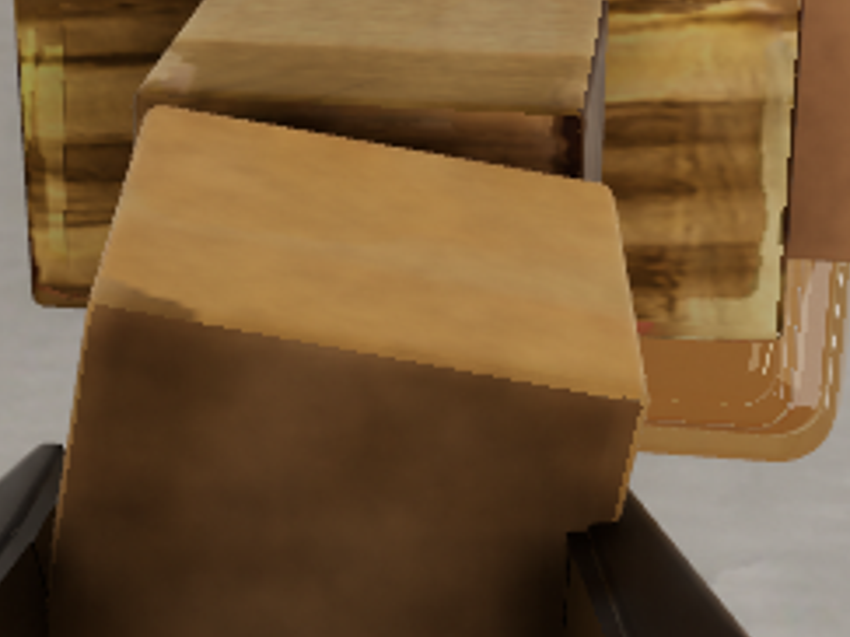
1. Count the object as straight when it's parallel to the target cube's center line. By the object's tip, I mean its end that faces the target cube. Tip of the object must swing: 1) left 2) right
2
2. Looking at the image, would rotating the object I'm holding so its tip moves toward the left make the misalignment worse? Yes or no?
Yes
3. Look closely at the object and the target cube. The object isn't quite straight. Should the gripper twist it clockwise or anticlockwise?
anticlockwise
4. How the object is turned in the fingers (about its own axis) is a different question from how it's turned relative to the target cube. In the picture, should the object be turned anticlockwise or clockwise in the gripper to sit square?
anticlockwise
